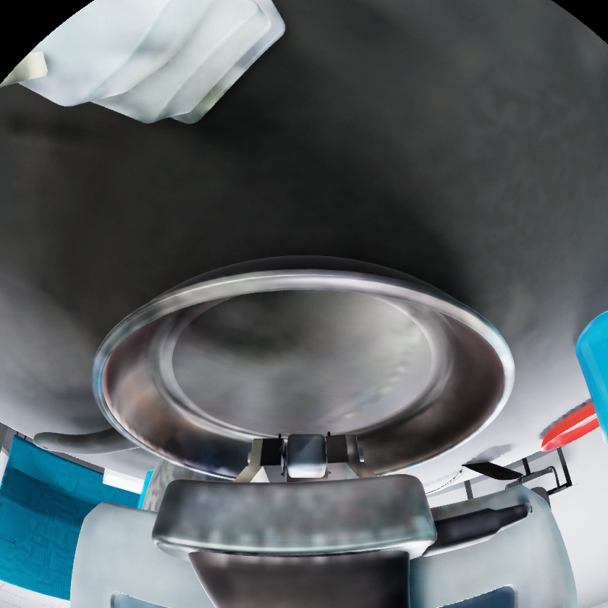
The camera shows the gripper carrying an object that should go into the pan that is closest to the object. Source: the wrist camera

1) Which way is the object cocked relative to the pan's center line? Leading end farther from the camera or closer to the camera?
Farther
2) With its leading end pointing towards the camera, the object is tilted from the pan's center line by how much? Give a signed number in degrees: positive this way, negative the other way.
-8.9
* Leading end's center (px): (306, 440)
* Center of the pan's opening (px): (304, 445)
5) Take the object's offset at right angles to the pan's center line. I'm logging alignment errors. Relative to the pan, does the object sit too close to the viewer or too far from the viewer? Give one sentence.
It sits too close to the viewer.
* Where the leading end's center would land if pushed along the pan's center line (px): (305, 433)
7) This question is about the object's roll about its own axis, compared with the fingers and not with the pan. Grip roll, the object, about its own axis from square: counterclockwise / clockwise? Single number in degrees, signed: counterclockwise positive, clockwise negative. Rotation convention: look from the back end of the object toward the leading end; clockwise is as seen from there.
-5.2
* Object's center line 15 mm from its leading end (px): (306, 466)
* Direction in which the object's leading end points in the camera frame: [-0.05, -0.68, 0.73]
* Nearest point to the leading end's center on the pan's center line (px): (304, 451)
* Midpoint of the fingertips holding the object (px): (305, 443)
